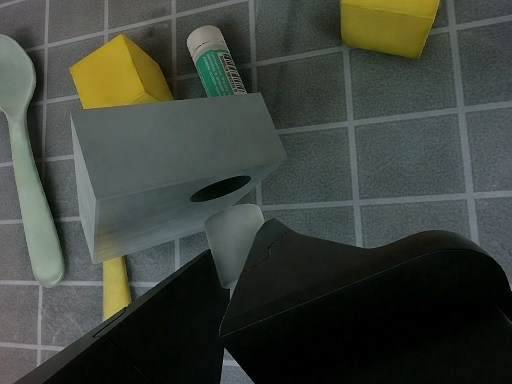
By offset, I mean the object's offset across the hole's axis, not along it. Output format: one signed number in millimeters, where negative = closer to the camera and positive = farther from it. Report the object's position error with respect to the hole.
4.5
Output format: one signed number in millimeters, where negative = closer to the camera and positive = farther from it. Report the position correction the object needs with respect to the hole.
-4.5
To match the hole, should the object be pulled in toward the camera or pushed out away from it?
Pulled in
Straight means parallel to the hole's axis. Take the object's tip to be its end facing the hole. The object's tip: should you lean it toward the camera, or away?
toward
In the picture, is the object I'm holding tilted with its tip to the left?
No
